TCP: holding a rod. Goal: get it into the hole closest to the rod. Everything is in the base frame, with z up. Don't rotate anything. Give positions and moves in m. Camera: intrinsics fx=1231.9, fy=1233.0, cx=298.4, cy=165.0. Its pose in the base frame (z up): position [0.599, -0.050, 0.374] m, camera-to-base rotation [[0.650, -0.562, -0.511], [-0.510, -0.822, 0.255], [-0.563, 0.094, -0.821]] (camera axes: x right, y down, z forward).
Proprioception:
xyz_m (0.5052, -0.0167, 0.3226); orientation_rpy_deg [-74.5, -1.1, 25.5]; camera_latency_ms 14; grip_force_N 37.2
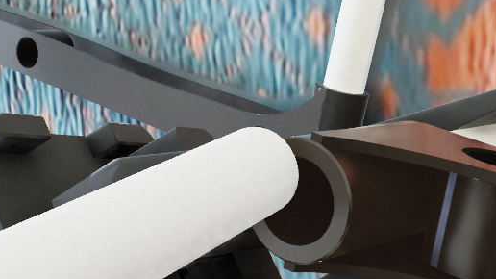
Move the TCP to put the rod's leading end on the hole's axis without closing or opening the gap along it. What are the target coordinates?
(0.5060, -0.0232, 0.3226)

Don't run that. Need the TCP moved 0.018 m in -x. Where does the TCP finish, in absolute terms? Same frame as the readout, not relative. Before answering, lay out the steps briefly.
Now at (0.5052, -0.0167, 0.3226)
Move by (-0.0180, 0.0000, 0.0000)
x: 0.5052 - 0.0180 = 0.4872
y: -0.0167 + 0.0000 = -0.0167
z: 0.3226 + 0.0000 = 0.3226
=> (0.4872, -0.0167, 0.3226)
